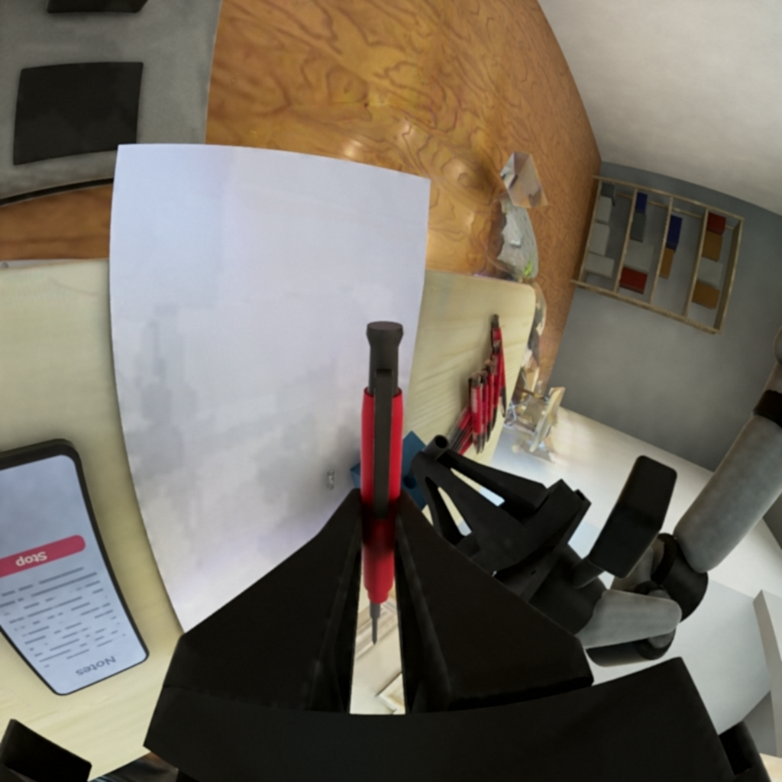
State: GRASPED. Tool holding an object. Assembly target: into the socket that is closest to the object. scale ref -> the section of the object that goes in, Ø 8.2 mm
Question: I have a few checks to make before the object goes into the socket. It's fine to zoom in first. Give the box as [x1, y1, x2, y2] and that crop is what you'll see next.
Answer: [350, 400, 450, 500]
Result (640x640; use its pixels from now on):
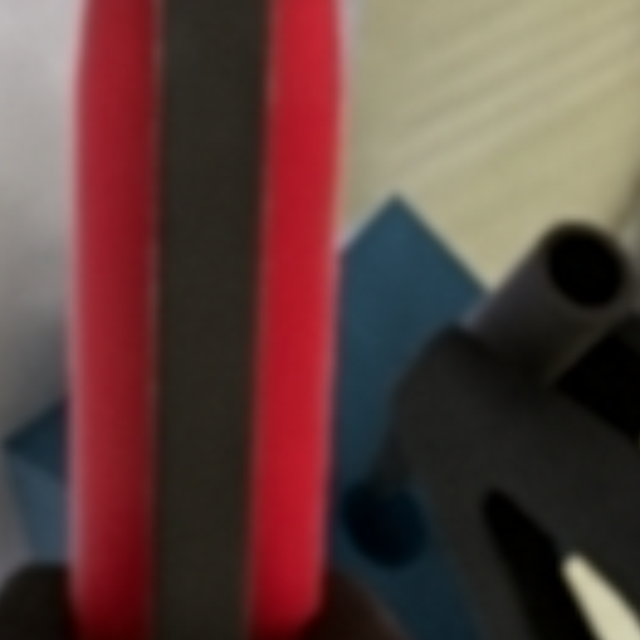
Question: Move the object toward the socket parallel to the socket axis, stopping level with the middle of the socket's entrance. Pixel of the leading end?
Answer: (374,486)
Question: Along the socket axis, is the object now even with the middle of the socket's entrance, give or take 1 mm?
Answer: Yes
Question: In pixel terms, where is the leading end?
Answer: (375,485)
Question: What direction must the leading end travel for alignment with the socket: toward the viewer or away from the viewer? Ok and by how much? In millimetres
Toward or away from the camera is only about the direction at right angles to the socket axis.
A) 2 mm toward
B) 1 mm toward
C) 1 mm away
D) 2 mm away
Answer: A
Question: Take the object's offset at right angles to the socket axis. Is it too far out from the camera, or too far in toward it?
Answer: Too far out from the camera, 2 mm.
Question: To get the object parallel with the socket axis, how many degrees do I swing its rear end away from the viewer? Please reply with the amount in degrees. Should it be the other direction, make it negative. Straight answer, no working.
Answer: 11
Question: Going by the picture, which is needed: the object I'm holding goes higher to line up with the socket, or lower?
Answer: lower
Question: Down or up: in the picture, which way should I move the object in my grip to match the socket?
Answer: down
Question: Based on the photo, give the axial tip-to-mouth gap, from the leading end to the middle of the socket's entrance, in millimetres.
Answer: 0
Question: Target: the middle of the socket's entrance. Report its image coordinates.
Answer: (384,522)
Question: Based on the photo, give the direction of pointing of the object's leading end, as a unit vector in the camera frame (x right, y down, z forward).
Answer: [-0.33, 0.56, 0.76]
